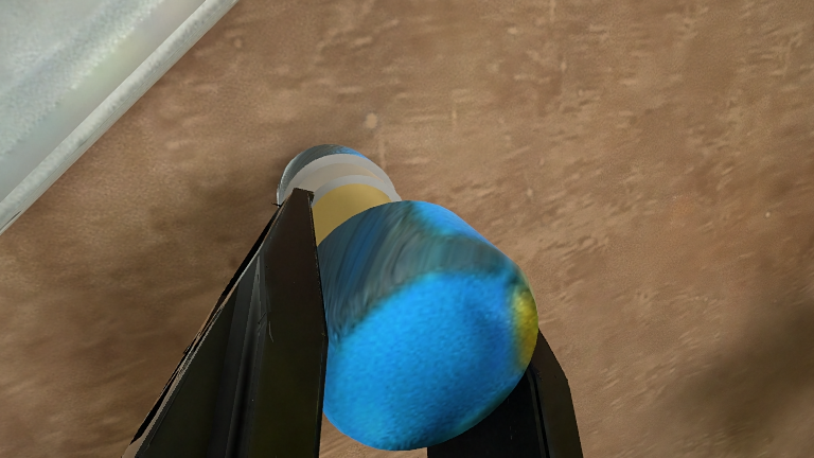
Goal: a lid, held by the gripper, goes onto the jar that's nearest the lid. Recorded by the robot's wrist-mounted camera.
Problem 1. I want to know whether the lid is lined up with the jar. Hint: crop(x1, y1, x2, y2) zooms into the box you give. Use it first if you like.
crop(210, 90, 550, 430)
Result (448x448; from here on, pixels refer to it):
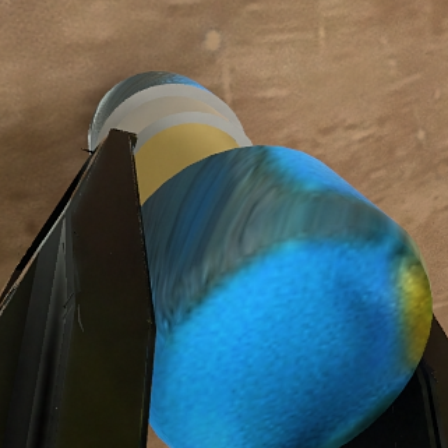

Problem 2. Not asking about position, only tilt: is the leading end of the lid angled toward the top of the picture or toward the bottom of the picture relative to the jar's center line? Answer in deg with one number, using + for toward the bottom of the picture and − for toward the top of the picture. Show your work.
Leading end at (241, 265)
10 mm back along its center line: (272, 310)
If it were straight, that would be at (266, 302)
The difference has a component of 9.6 px toward the bottom of the picture
At about 7.86 px/mm, that's 9.6 / 7.86 = 1.2 mm
Its tail end leans asin(1.2 / 10) = 7° that way, so its leading end points toward the top of the picture
=> -7

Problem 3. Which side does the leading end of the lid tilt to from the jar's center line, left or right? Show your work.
Leading end at (241, 265)
10 mm back along its center line: (272, 310)
If it were straight, that would be at (266, 302)
The difference has a component of 5.8 px right
At about 8.48 px/mm, that's 5.8 / 8.48 = 0.7 mm
Its tail end leans asin(0.7 / 10) = 4° that way, so its leading end points left
=> left

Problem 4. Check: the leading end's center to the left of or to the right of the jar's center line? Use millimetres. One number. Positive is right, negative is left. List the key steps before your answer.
Leading end at (241, 265), jar at (190, 186)
Gap along the axis ≈ 34.5 mm
Pushed straight on, it lands at (187, 185)
Its miss has a component of 2.9 px left
Scale that way ≈ 5.53 px/mm
Offset = 2.9 / 5.53 = 0.5 mm
=> -0.5
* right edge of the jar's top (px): (263, 179)
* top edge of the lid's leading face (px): (246, 142)
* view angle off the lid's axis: 38°
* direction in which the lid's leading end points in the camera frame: [-0.37, -0.40, 0.84]
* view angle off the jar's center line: 21°
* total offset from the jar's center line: 0.6 mm
